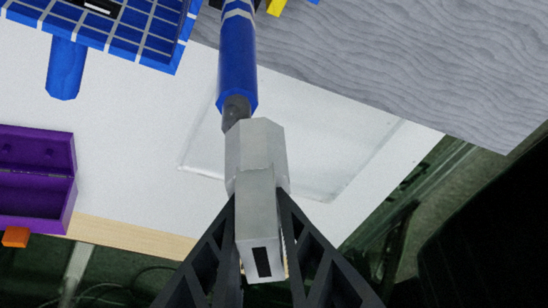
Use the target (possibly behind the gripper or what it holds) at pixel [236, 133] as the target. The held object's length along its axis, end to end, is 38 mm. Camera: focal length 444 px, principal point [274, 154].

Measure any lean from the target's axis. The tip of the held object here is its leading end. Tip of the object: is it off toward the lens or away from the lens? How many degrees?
Toward the lens, 4°
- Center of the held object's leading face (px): [255, 138]
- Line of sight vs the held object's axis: 46 degrees
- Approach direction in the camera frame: [-0.05, -0.70, 0.71]
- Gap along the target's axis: 2.2 mm
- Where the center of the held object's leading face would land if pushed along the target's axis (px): [255, 132]
